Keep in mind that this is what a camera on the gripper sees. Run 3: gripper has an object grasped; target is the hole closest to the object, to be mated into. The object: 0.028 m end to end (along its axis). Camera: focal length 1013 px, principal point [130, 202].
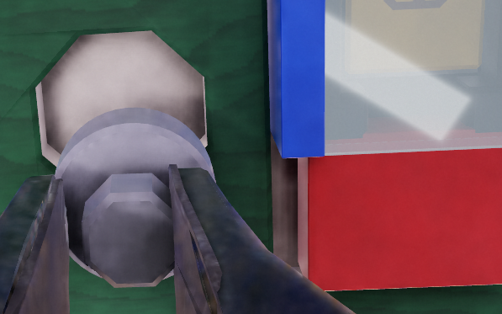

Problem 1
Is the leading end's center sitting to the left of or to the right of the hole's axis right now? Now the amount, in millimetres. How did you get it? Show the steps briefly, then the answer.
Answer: Leading end at [134, 183], hole at [121, 118]
Gap along the axis ≈ 11.4 mm
Pushed straight in, it lands at [136, 164]
Its miss has a component of 14.8 px right
Scale that way ≈ 5.76 px/mm
Offset = 14.8 / 5.76 = 2.6 mm
=> Right, 2.6 mm
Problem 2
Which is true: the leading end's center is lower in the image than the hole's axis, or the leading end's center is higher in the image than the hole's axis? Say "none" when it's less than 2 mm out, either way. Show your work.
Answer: Leading end at [134, 183], hole at [121, 118]
Gap along the axis ≈ 11.4 mm
Pushed straight in, it lands at [136, 164]
Its miss has a component of 46.1 px toward the bottom of the picture
Scale that way ≈ 5.58 px/mm
Offset = 46.1 / 5.58 = 8.3 mm
=> Lower
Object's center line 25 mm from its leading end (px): [133, 235]
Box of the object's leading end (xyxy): [55, 105, 213, 257]
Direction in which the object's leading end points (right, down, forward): [0.01, -0.31, 0.95]
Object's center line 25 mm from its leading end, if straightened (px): [130, 236]
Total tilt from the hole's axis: 1°
